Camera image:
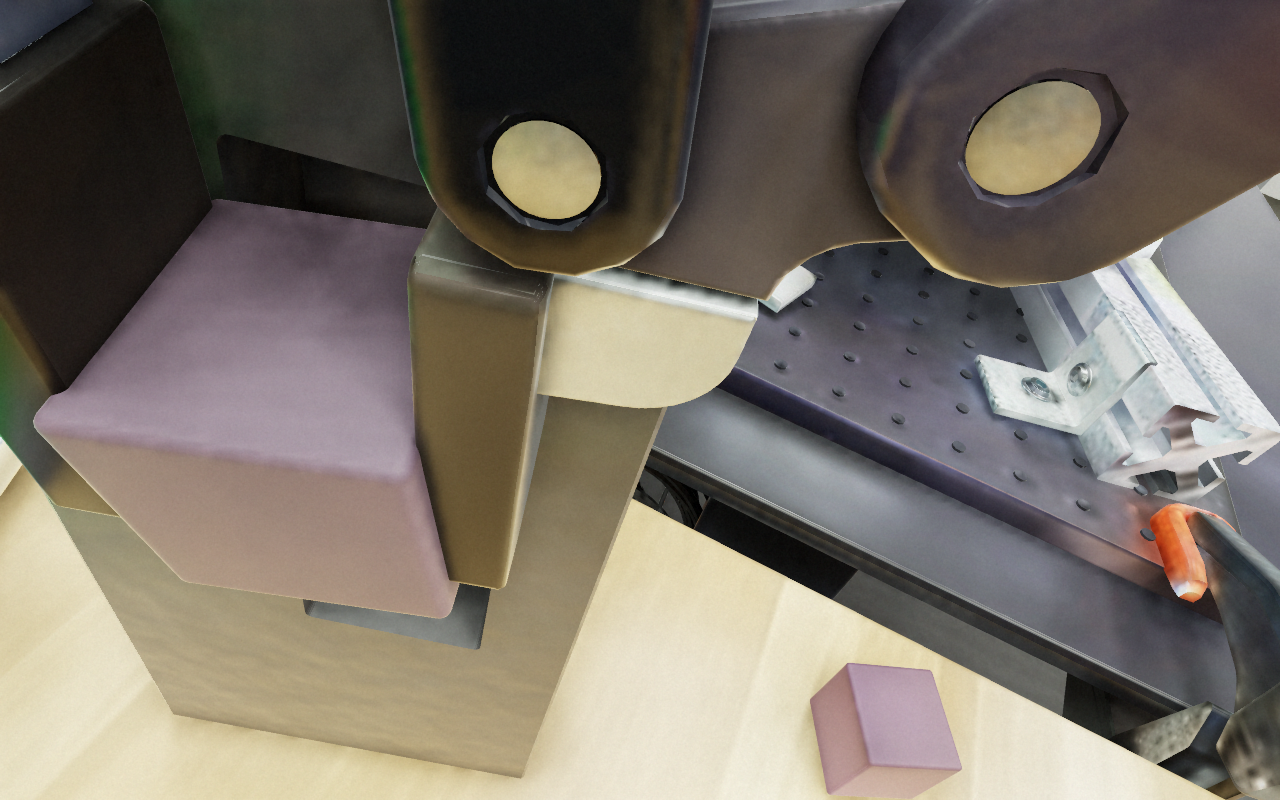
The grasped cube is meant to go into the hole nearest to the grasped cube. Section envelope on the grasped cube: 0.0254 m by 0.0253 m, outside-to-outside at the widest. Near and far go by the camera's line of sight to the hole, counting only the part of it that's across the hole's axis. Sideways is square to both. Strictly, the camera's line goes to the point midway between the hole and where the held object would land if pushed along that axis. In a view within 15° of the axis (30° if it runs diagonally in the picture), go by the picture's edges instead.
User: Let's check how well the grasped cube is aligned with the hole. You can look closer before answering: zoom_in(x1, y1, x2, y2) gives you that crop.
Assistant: zoom_in(60, 10, 830, 780)
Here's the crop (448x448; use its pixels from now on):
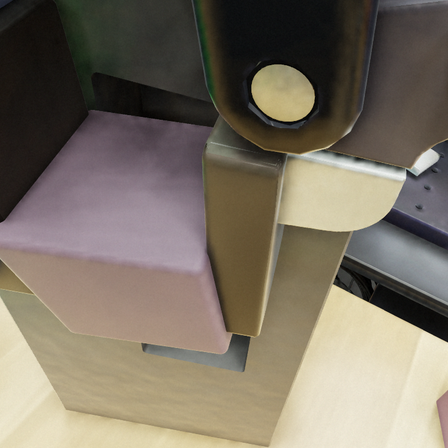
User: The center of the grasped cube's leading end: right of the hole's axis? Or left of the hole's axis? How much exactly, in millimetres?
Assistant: Left, 0.5 mm
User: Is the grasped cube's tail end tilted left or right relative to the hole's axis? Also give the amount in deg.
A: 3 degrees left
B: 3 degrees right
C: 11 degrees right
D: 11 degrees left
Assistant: B
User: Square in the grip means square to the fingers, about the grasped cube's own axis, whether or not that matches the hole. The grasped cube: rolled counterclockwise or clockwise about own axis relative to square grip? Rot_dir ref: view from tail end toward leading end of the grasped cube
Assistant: Counterclockwise
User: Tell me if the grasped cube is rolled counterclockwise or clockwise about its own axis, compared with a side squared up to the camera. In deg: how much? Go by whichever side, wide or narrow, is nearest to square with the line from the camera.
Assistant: Counterclockwise, 27 degrees
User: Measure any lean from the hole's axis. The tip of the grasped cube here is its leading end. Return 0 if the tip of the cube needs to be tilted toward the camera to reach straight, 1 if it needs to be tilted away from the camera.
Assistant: 1
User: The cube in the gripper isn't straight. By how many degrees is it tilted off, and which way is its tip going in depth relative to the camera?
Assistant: 6°, tip toward the camera
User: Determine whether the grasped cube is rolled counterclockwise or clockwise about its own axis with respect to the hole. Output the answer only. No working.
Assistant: Counterclockwise
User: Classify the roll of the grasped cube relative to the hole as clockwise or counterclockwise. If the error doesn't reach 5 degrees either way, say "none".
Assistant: Counterclockwise
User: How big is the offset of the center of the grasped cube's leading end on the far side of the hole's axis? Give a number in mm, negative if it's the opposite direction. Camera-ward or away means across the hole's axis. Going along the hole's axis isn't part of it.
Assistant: -0.2
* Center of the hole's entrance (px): (192, 173)
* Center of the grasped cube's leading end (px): (186, 178)
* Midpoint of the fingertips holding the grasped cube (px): (159, 254)
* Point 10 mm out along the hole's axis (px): (171, 211)
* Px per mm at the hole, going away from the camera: 4.1
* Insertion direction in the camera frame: [0.10, -0.69, 0.71]
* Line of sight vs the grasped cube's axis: 51 degrees
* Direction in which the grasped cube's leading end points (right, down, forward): [0.11, -0.77, 0.63]
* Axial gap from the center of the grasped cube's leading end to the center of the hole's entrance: 1.8 mm
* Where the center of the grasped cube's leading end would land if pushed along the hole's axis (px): (190, 171)
